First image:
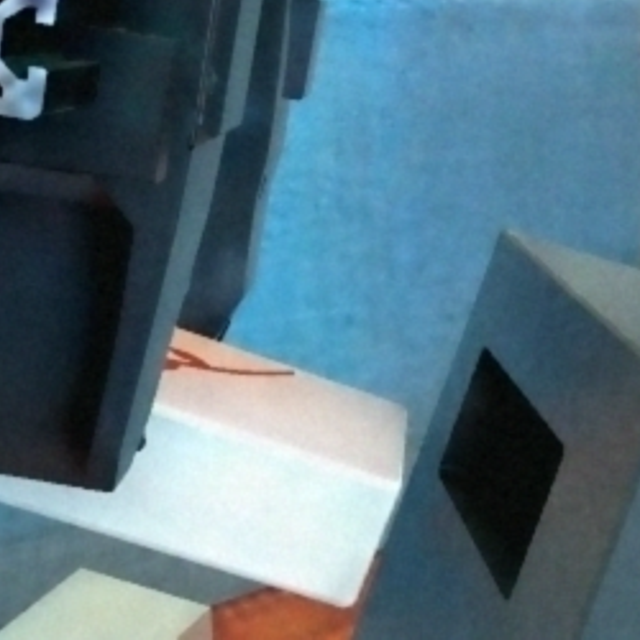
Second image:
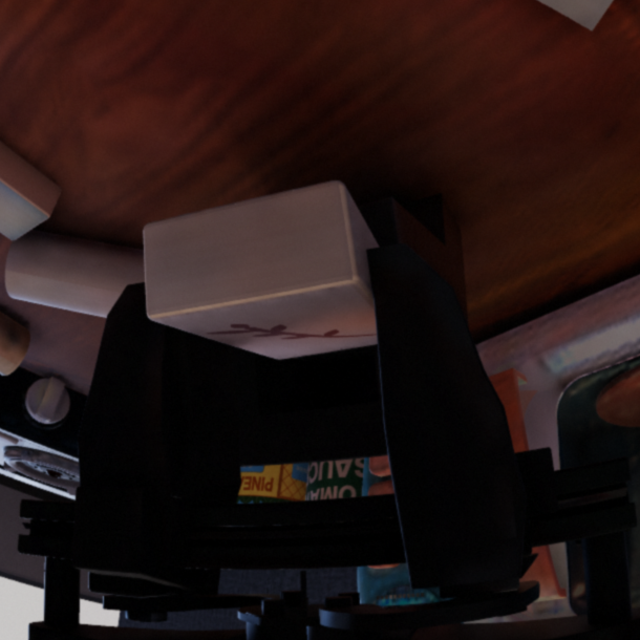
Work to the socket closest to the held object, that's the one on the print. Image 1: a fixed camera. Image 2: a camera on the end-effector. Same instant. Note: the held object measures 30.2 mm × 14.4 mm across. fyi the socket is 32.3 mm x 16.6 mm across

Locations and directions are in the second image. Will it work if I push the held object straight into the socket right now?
Not yet. Tilt the held object's tail end 3 degrees down in the image and 13 degrees farther from the camera, pivoting on its leading end. Shift the held object 13.8 mm down in the image and 6.1 mm farther from the camera. Then push it straight in.
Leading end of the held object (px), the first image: [384, 499]
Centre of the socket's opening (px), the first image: [494, 461]
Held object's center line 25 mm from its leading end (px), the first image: [166, 428]
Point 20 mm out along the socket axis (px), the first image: [314, 421]
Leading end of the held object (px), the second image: [336, 319]
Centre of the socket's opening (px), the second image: [313, 375]
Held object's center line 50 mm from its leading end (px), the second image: [264, 267]
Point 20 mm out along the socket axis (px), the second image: [268, 368]
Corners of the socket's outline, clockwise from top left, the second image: [254, 351], [371, 329], [379, 400], [259, 415]
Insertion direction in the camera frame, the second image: [0.51, 0.26, 0.82]
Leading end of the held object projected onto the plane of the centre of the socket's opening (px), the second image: [348, 323]
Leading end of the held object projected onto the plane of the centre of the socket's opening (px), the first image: [439, 510]
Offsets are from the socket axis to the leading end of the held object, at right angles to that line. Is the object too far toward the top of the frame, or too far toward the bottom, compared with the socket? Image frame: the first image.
Too far toward the bottom
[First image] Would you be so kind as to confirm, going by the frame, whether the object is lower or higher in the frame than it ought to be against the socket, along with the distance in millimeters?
Lower, 6.5 mm
